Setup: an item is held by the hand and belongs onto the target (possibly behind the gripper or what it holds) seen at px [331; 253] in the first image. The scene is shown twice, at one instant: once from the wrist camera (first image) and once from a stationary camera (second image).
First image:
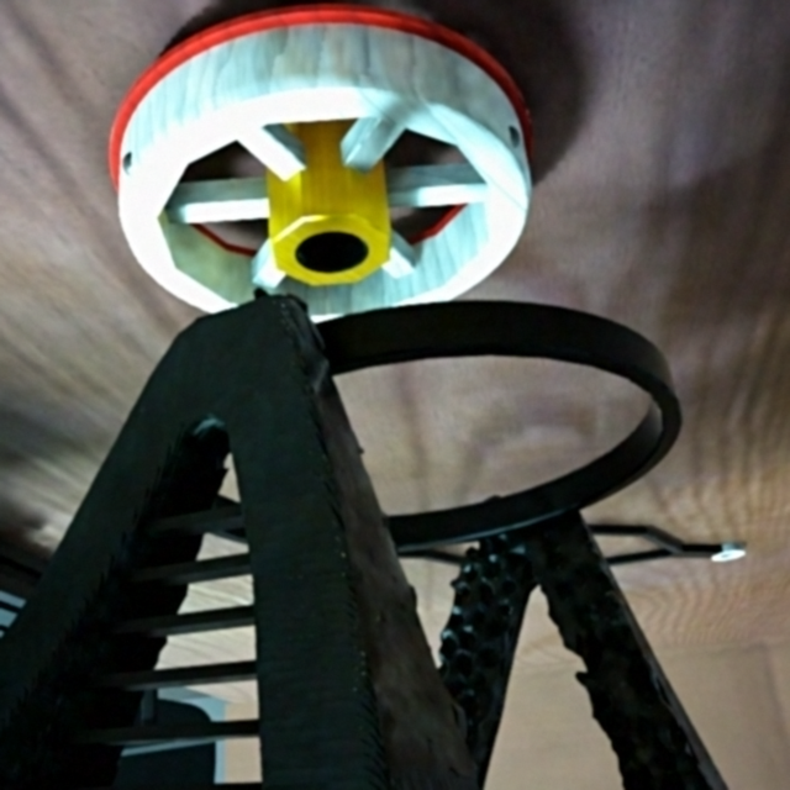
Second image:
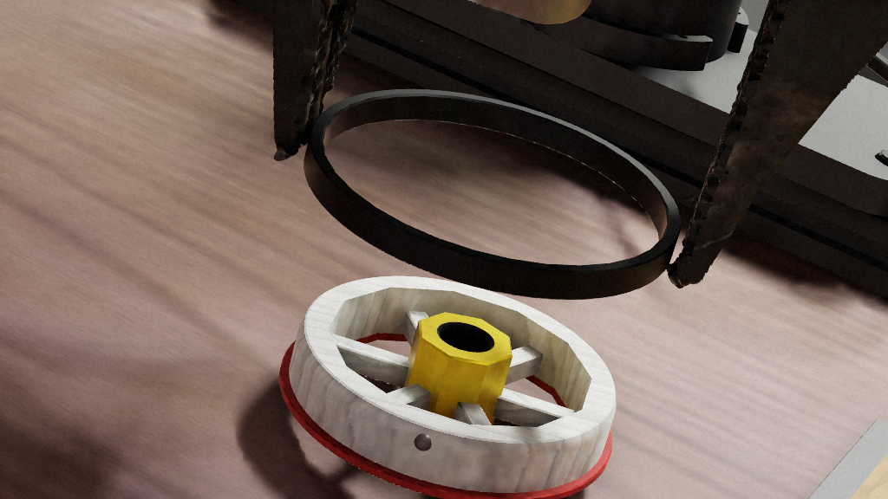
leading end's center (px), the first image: (416, 435)
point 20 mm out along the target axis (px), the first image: (339, 364)
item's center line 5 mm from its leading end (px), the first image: (420, 467)
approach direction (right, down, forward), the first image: [-0.09, -0.90, 0.43]
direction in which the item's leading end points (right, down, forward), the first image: [-0.11, -0.89, 0.44]
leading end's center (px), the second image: (489, 201)
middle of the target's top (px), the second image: (465, 336)
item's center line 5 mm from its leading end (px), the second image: (495, 178)
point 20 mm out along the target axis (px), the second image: (490, 249)
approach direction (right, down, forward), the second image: [-0.24, 0.88, 0.42]
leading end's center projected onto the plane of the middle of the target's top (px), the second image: (446, 356)
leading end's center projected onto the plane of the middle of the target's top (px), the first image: (393, 235)
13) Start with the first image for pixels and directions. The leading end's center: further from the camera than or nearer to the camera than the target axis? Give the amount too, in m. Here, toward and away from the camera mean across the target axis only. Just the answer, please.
nearer, 0.0035 m
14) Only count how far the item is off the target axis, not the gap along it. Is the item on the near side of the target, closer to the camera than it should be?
Yes
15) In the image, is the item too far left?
No
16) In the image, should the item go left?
Yes
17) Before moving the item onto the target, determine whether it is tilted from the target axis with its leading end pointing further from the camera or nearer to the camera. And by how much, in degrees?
further, 1 degree
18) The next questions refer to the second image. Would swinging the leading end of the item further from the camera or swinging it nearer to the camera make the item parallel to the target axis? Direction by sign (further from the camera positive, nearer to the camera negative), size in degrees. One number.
-1
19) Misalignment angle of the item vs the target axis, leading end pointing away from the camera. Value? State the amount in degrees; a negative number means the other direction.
1
